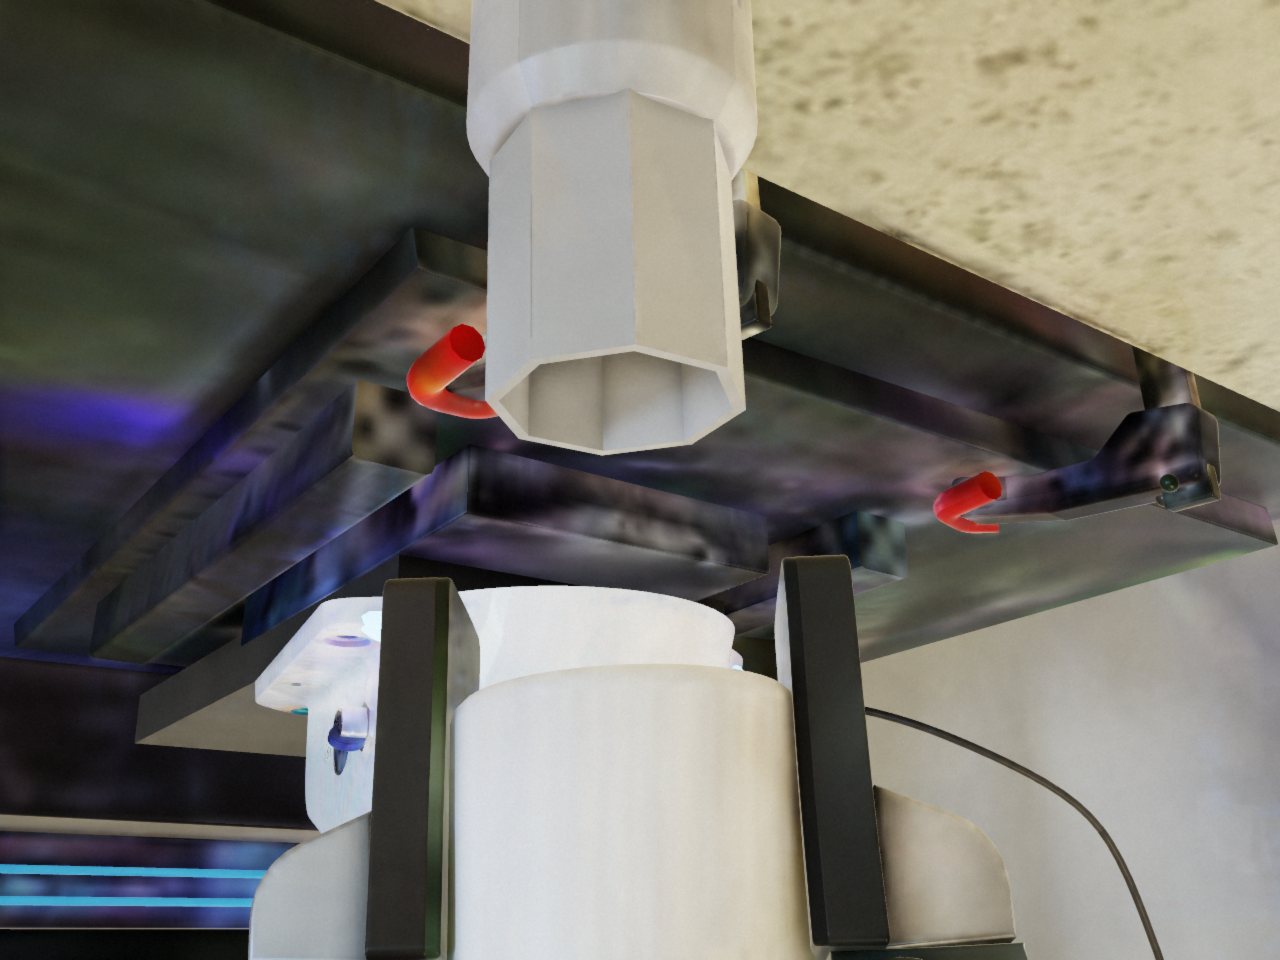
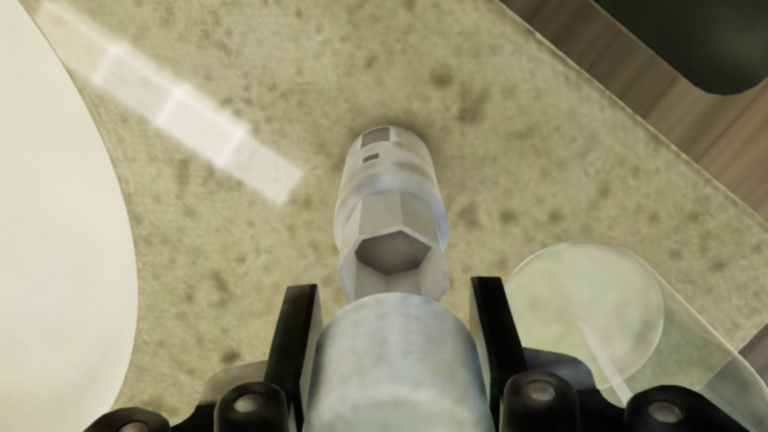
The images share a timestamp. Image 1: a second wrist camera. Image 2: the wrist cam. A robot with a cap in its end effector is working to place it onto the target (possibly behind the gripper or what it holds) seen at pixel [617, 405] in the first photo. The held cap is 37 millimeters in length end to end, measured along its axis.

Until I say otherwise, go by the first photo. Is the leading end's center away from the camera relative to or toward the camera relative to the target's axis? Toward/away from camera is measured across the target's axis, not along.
toward
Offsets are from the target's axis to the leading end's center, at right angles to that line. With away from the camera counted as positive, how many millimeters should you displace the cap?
3.9 mm
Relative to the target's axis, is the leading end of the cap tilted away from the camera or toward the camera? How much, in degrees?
away, 1.2°
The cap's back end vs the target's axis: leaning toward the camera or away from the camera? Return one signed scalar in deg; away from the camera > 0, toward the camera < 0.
-1.2
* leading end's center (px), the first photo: (625, 700)
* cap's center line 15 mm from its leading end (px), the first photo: (631, 851)
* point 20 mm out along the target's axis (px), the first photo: (621, 571)
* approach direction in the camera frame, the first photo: [-0.03, -0.93, 0.37]
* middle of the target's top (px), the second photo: (393, 278)
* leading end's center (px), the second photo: (395, 360)
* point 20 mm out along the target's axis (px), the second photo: (395, 312)
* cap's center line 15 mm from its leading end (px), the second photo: (395, 401)
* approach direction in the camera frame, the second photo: [0.00, -0.32, 0.95]
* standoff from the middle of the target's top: 35.0 mm
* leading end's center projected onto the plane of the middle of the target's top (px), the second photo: (393, 291)
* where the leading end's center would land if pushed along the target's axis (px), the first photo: (617, 390)
